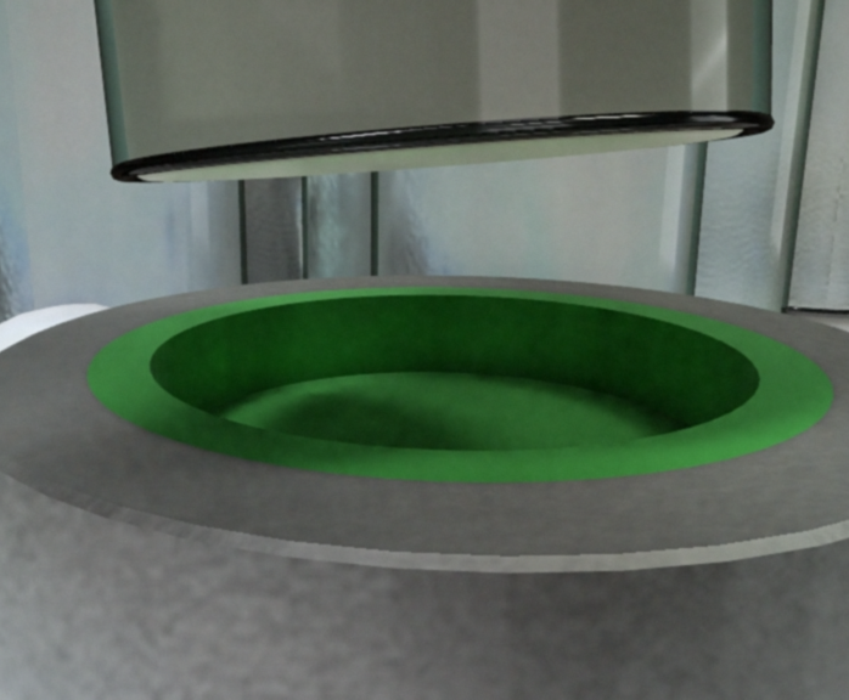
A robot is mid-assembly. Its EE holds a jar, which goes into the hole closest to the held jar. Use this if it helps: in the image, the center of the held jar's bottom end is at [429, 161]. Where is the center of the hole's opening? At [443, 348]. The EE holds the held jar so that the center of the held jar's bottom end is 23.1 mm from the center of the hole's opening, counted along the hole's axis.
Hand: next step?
Tilt the jar's back end 4° right and 4° to the near side, pivoting on its bottom. Shift the jar 0.2 cm right and 0.4 cm to the far side. Then push it straight in.
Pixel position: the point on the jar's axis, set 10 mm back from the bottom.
[424, 70]
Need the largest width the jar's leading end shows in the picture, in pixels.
663 px
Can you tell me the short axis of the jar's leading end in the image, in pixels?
22 px
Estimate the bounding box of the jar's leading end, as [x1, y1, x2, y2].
[113, 129, 774, 184]
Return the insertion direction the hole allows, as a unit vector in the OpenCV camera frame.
[0.01, 0.97, 0.25]
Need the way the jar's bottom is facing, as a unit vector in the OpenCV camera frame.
[0.07, 0.98, 0.17]
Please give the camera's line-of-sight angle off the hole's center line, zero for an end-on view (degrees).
76°
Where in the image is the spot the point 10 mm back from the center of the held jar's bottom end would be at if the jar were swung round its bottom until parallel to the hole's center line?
[431, 69]
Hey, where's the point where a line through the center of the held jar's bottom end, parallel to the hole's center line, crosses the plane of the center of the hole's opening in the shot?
[426, 356]
